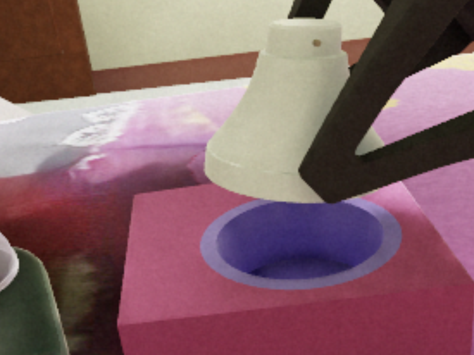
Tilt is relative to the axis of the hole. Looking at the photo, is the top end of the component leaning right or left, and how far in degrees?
Right, 8°
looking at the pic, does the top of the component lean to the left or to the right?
right
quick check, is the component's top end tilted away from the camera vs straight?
yes
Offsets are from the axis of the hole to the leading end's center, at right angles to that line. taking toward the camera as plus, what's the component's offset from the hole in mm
+11.5 mm
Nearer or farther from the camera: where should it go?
farther
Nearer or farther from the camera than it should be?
nearer
